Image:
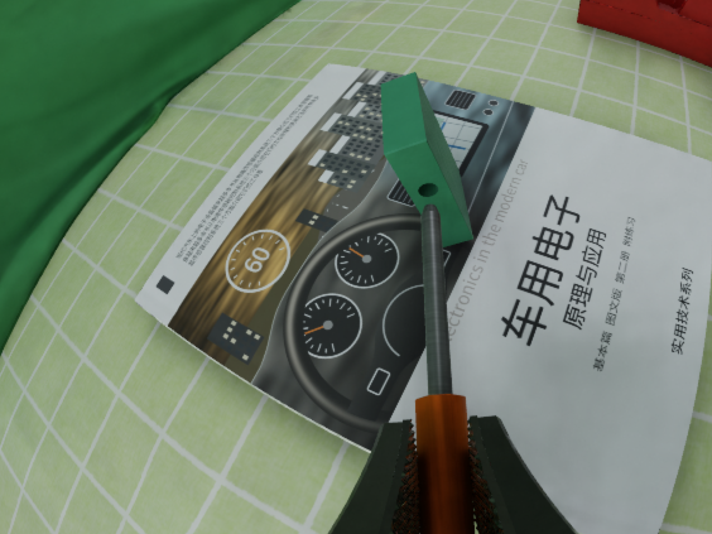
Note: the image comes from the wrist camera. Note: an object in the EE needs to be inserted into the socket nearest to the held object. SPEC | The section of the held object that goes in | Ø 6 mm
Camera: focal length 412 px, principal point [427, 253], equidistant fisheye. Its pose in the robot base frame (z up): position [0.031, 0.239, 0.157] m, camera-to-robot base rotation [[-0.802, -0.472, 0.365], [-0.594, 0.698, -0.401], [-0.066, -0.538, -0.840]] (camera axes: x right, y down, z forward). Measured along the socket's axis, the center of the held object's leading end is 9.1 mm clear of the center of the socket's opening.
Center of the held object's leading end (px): [430, 208]
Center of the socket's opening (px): [428, 190]
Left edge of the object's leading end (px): [422, 208]
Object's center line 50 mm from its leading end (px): [438, 362]
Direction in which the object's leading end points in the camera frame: [-0.04, -0.83, 0.56]
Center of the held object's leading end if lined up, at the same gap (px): [431, 211]
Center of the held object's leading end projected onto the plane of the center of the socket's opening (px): [427, 186]
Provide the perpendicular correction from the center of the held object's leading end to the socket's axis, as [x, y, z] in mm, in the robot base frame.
[-0.2, -0.2, -1.7]
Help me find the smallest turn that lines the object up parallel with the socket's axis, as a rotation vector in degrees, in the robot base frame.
[-1, -1, 4]
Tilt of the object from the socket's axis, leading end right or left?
Right
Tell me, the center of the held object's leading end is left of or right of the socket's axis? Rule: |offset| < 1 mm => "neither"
neither
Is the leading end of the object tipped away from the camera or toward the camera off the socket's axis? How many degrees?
Away, 1°
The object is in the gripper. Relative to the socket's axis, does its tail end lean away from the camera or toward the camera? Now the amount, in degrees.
Toward, 1°
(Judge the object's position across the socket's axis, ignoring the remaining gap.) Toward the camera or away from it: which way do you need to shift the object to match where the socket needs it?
Away
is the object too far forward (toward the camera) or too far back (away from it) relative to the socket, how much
too far forward, 1.7 mm
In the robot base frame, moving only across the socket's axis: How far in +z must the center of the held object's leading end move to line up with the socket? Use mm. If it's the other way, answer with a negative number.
-1.7
